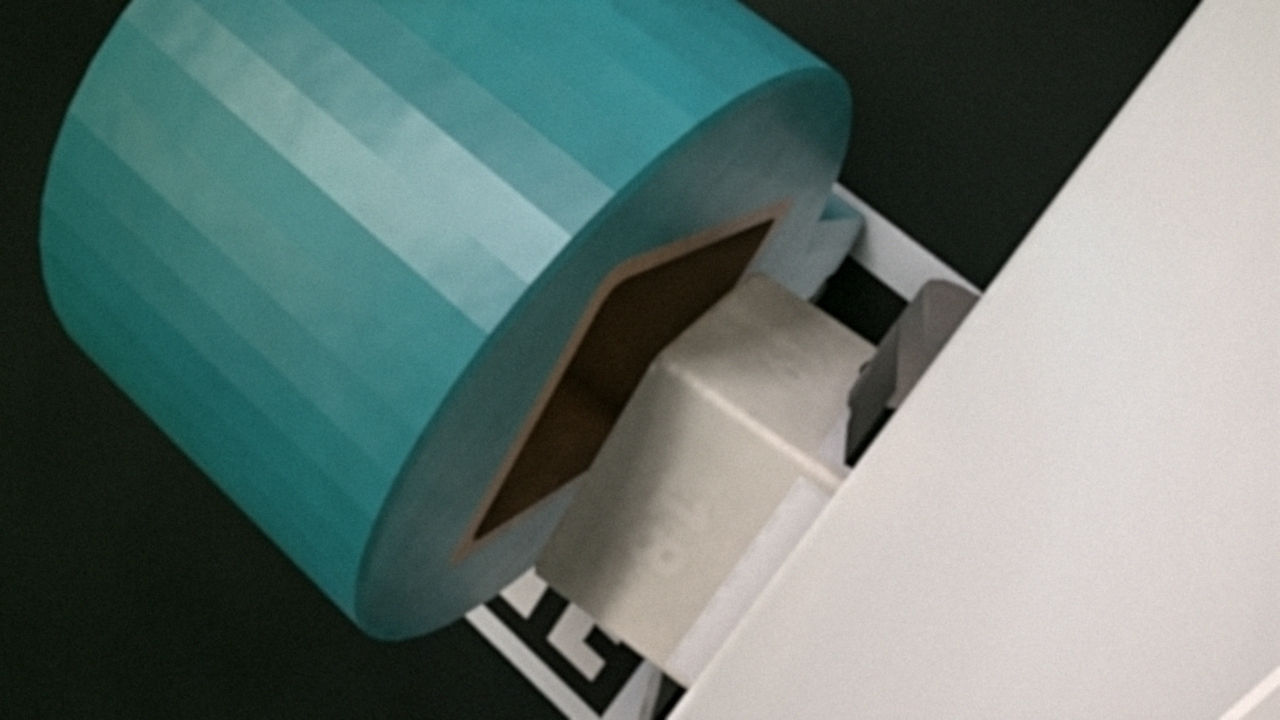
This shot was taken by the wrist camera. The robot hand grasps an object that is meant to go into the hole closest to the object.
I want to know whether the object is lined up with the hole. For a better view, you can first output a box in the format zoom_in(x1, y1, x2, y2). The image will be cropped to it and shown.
zoom_in(300, 180, 840, 720)
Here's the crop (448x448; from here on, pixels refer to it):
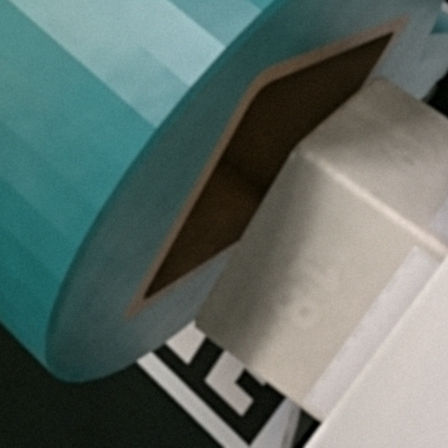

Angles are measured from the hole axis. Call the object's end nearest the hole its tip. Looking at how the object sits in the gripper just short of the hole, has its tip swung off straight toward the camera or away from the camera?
Its tip has swung 6° toward the camera.

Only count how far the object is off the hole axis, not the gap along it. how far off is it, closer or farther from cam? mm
farther, 2.8 mm

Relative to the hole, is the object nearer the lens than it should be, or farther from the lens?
Farther

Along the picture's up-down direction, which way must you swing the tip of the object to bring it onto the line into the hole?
Upward

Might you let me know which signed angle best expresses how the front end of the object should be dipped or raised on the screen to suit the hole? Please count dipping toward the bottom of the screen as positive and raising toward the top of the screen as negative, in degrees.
-5°

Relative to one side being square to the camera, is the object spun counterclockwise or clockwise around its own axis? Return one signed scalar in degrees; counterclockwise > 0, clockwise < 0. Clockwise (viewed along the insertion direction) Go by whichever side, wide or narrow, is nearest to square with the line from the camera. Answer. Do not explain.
+32

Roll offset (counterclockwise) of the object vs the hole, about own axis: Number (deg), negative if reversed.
-1

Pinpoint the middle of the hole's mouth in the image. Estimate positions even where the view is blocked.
(273,161)

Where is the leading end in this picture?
(288,193)

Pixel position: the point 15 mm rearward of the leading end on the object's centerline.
(383,260)

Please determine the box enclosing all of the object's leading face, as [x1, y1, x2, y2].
[188, 70, 380, 326]

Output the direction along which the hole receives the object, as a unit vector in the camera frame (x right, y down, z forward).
[-0.74, -0.62, 0.26]

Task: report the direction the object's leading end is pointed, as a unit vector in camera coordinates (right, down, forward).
[-0.81, -0.57, 0.15]

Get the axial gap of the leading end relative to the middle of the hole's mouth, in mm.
3.5 mm

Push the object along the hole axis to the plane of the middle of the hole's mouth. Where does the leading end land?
(268,176)

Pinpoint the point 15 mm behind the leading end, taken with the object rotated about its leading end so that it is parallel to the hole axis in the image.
(376,268)
